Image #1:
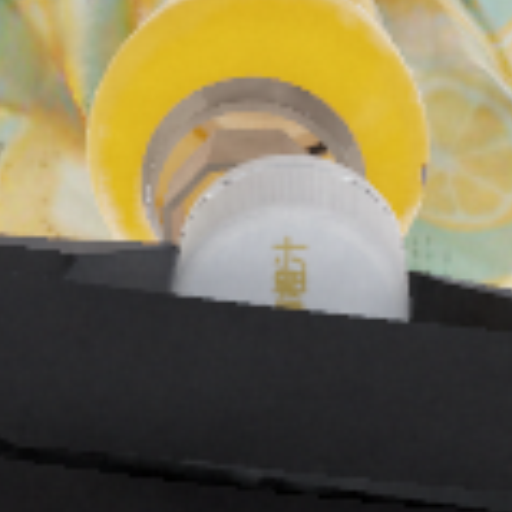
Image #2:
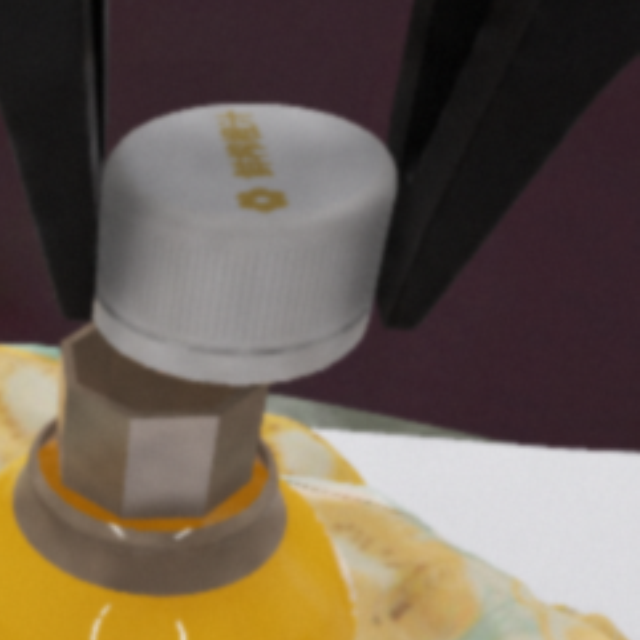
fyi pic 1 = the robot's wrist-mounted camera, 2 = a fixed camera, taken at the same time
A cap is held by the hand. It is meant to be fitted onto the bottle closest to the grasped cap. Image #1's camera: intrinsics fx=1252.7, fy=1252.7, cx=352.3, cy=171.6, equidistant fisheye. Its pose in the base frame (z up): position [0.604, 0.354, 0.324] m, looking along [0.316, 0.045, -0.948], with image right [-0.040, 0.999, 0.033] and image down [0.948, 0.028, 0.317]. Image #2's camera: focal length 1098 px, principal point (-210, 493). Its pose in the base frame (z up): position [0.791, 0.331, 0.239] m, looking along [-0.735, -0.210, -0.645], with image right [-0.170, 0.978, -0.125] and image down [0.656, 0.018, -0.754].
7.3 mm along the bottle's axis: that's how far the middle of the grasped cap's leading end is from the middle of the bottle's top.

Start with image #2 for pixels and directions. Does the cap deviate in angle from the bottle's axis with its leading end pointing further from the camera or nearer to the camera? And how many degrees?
1.3 degrees further
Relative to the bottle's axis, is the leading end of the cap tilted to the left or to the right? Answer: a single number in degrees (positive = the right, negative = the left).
-0.2
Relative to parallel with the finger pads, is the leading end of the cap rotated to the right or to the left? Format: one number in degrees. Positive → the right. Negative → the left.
-0.7
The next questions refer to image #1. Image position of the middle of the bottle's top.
(246, 241)
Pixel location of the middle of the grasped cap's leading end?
(291, 260)
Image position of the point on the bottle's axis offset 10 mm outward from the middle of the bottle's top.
(242, 268)
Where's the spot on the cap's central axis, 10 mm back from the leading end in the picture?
(290, 291)
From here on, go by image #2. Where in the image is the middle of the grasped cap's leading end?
(223, 307)
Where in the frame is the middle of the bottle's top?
(161, 359)
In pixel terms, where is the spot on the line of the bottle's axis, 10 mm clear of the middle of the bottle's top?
(168, 290)
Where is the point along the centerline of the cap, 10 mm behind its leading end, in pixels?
(235, 233)
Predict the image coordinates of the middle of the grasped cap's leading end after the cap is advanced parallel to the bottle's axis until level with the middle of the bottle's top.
(216, 358)
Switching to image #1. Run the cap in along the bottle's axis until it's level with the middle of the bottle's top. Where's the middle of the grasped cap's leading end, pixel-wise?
(292, 241)
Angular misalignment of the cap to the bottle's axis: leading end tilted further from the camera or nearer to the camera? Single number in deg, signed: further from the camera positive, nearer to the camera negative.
-1.3
